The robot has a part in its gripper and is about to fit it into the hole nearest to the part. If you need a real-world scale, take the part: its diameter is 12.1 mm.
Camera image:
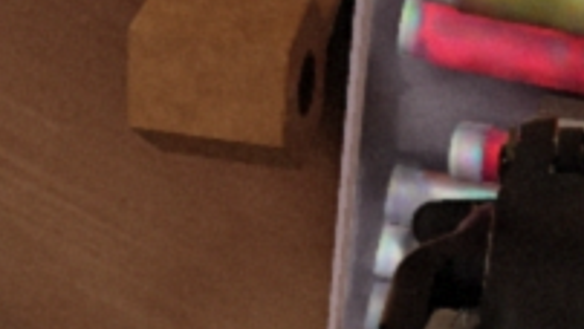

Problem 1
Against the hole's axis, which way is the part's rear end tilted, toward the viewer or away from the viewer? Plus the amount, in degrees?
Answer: Toward, 11°
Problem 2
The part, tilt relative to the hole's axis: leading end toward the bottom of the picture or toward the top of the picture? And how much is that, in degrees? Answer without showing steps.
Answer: Down, 1°
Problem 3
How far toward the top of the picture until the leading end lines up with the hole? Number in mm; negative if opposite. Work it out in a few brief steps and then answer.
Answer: Leading end at [457, 151], hole at [307, 83]
Gap along the axis ≈ 31.8 mm
Pushed straight in, it lands at [301, 129]
Its miss has a component of 46.1 px toward the bottom of the picture
Scale that way ≈ 4.97 px/mm
Offset = 46.1 / 4.97 = 9.3 mm
=> 9.3
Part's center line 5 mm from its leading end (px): [481, 154]
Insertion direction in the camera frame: [-0.99, -0.14, 0.00]
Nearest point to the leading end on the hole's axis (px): [464, 105]
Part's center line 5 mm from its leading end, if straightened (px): [482, 154]
